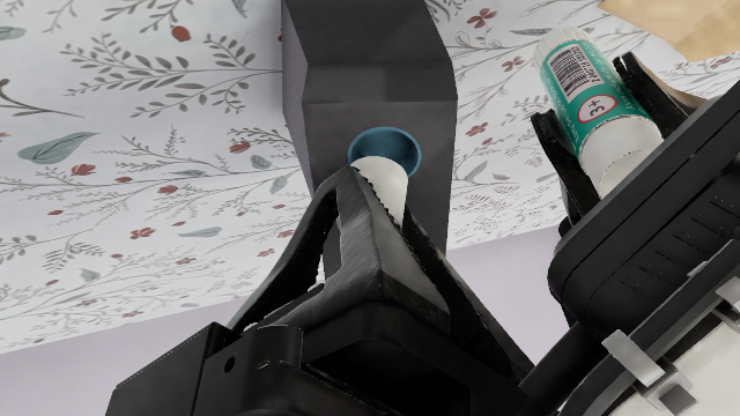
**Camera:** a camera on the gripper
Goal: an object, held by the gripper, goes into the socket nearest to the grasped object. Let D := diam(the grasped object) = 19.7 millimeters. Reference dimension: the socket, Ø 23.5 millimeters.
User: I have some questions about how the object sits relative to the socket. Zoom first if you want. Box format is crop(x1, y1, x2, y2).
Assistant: crop(290, 60, 450, 220)
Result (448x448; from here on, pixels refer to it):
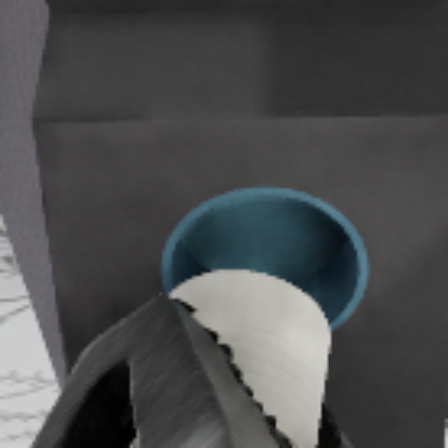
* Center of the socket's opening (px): (264, 272)
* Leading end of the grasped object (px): (244, 330)
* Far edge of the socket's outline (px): (263, 344)
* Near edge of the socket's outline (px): (265, 194)
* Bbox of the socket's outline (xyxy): [170, 195, 359, 344]
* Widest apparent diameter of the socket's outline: 189 px
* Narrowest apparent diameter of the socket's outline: 149 px
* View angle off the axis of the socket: 38°
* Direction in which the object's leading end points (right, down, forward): [0.14, -0.76, 0.63]
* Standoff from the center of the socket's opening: 17 mm
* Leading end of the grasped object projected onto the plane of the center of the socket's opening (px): (245, 242)

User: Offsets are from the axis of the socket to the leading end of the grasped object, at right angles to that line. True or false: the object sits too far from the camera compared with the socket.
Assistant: False

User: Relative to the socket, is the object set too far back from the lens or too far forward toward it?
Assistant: Too far forward toward the lens, 5 mm.

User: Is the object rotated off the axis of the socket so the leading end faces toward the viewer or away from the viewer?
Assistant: Toward

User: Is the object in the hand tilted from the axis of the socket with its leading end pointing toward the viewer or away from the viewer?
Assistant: Toward

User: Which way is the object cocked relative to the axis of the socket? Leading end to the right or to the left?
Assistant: Right

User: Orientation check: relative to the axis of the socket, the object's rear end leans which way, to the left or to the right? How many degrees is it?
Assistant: 7° left
